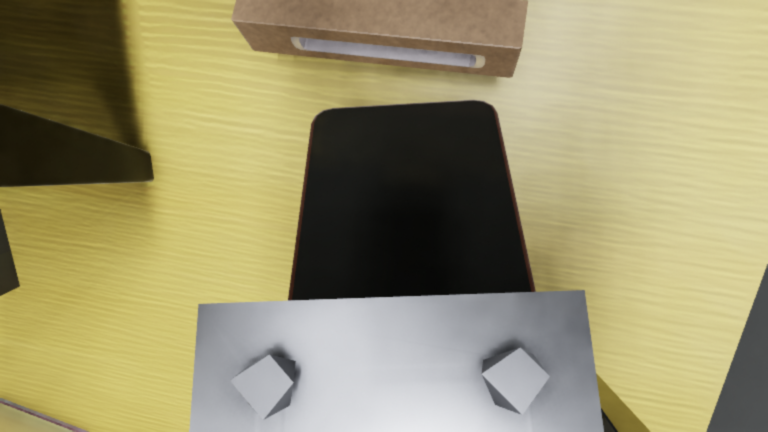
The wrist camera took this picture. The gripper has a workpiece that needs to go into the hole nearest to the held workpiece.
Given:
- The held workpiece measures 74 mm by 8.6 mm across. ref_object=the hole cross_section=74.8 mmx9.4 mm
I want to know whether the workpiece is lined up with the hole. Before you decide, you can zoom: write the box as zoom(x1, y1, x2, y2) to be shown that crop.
zoom(250, 0, 620, 370)
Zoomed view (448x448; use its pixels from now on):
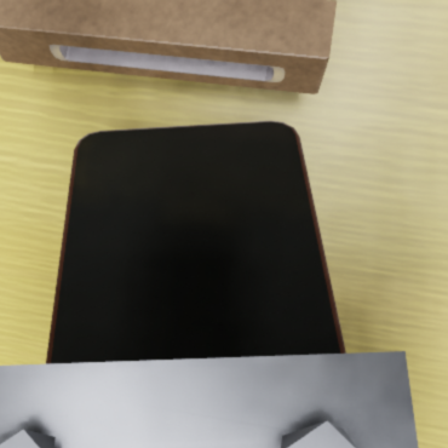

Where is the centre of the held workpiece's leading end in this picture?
(185,132)

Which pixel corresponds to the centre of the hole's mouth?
(164,63)

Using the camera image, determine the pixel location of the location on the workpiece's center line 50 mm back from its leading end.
(189,250)

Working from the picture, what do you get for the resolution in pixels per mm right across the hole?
2.9

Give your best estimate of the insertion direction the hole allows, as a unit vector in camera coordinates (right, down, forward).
[0.17, -0.97, 0.17]

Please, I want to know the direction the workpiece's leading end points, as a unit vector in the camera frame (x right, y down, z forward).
[0.00, -0.80, 0.59]

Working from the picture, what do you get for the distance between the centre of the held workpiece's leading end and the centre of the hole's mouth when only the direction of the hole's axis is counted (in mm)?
23.8 mm

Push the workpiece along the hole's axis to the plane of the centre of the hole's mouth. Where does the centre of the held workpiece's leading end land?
(196,68)

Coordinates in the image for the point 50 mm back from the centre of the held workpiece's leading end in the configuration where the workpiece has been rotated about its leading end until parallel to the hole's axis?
(159,277)

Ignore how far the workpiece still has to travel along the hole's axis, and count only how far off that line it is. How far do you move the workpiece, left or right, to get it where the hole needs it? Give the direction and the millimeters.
11.2 mm left

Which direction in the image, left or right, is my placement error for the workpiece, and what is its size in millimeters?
Right, 11.2 mm

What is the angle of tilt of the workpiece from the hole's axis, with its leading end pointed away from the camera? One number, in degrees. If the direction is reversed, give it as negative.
27

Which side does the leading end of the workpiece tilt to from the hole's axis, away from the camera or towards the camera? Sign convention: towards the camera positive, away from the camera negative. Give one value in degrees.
-27

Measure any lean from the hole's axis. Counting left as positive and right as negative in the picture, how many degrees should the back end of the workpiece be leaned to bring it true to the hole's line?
7°

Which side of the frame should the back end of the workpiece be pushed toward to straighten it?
Left
